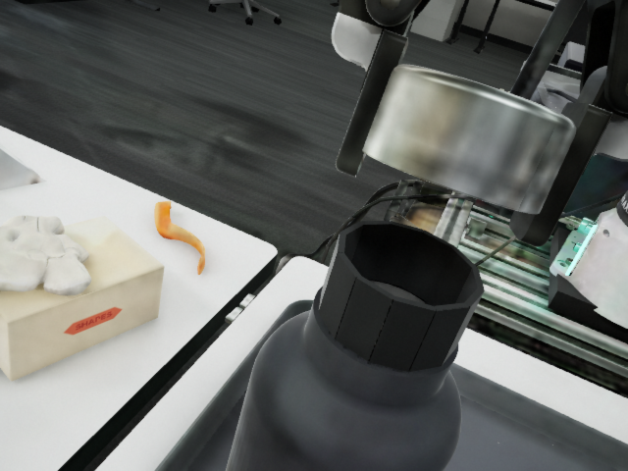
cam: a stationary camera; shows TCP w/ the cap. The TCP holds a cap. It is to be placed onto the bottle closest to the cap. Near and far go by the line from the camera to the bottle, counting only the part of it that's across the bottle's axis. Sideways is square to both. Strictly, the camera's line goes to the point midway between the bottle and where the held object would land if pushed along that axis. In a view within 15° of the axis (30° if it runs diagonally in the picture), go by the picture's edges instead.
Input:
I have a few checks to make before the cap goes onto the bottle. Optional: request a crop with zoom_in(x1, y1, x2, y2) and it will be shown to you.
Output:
zoom_in(238, 20, 628, 410)
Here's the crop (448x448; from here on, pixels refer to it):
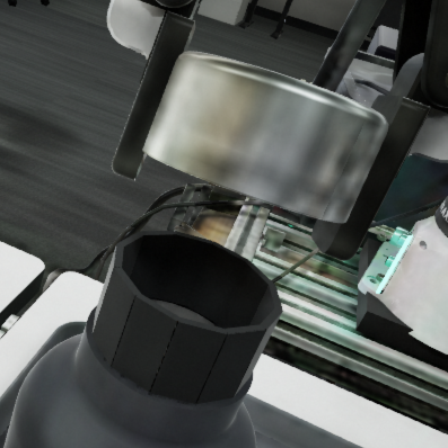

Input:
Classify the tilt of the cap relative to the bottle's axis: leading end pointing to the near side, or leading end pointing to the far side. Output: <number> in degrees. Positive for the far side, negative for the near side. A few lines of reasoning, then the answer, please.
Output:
If it were straight, the cap would be seen about 69° from end-on
It's seen about 86° from end-on
Its top leans 86 - 69 = 17° to the far side, so its leading end points to the near side
=> -17

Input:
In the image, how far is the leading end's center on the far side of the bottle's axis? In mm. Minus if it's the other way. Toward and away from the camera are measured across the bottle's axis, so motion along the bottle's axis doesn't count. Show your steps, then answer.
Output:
Leading end at (240, 183), bottle at (198, 276)
Gap along the axis ≈ 25.2 mm
Pushed straight on, it lands at (204, 270)
Its miss has a component of 8.0 px to the far side
Scale that way ≈ 1.92 px/mm
Offset = 8.0 / 1.92 = 4.2 mm
=> 4.2
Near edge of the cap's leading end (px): (236, 192)
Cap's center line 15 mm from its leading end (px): (264, 122)
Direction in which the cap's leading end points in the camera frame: [-0.32, 0.92, 0.25]
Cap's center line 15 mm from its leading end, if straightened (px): (264, 124)
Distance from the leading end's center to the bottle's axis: 4.3 mm
